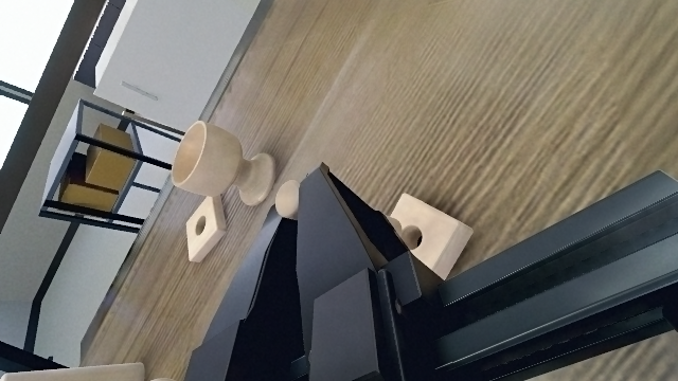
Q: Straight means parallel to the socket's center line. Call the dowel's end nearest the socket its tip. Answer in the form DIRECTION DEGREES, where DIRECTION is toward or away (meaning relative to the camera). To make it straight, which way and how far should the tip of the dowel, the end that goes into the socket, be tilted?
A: toward 4
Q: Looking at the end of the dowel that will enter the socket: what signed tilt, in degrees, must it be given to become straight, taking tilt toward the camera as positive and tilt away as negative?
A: 4°
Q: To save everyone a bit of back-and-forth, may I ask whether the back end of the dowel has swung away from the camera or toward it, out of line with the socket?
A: Toward
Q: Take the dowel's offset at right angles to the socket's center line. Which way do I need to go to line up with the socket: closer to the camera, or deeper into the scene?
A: Deeper into the scene.
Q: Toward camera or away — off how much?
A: 4.1 mm toward the camera.
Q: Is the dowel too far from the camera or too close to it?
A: Too close to the camera, by 4.1 mm.
